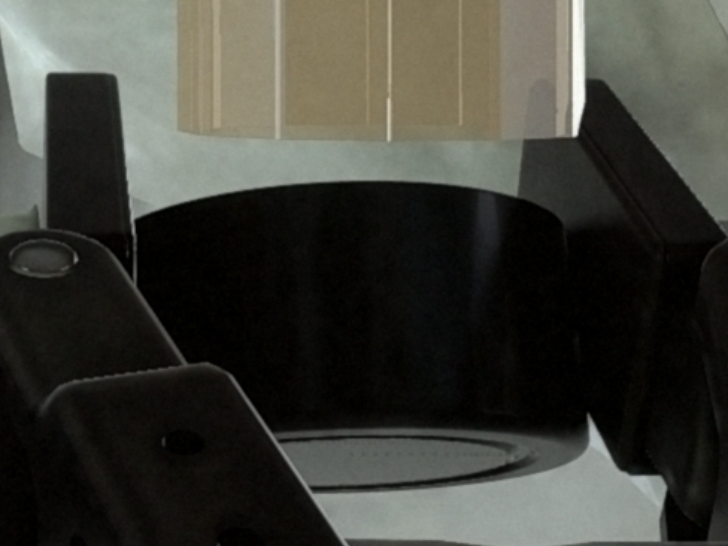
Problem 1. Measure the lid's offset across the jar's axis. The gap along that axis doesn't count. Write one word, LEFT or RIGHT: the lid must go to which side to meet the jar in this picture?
RIGHT
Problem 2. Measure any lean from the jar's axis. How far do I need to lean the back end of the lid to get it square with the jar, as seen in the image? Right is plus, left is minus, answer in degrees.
-4°
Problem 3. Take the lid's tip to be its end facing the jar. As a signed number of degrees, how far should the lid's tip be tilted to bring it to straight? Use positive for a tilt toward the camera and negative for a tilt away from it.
+21°
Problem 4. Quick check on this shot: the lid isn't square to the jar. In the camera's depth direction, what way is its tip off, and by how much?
Away from the camera, 21°
